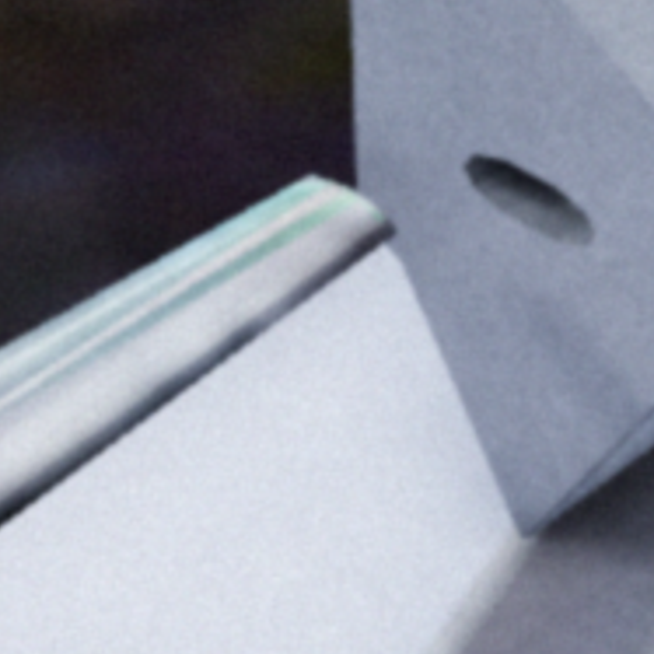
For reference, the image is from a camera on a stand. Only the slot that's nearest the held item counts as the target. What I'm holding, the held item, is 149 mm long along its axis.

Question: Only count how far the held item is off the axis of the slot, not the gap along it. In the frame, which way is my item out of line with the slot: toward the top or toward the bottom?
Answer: top
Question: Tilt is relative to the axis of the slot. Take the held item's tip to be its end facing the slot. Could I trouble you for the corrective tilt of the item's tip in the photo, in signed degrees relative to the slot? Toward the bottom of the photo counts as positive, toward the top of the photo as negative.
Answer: +3°
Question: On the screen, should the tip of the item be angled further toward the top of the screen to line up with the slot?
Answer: No
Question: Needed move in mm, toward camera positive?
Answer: 5.5 mm
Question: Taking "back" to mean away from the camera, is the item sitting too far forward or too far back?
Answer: too far back
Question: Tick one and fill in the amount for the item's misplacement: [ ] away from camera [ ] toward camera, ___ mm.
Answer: Away from camera, 5.5 mm
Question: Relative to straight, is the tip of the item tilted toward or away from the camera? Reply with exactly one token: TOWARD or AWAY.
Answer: TOWARD
